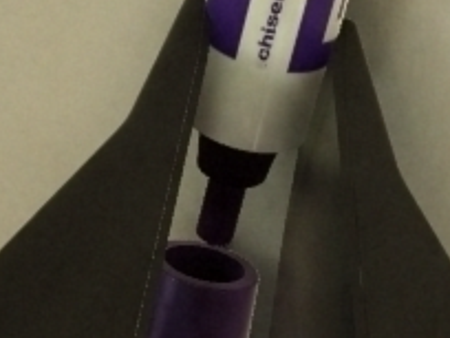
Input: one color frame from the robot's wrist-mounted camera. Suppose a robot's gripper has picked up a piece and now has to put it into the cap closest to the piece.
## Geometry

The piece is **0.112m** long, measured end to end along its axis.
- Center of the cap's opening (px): (204, 263)
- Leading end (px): (211, 246)
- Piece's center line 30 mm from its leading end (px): (264, 41)
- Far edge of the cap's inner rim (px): (208, 247)
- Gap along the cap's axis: 4.0 mm
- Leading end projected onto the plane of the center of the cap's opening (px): (204, 273)
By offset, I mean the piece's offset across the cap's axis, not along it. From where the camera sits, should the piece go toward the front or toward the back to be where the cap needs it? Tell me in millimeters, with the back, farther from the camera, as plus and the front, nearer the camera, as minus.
+3.3 mm
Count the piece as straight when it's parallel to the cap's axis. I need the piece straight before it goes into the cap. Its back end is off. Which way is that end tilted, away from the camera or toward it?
Toward the camera.
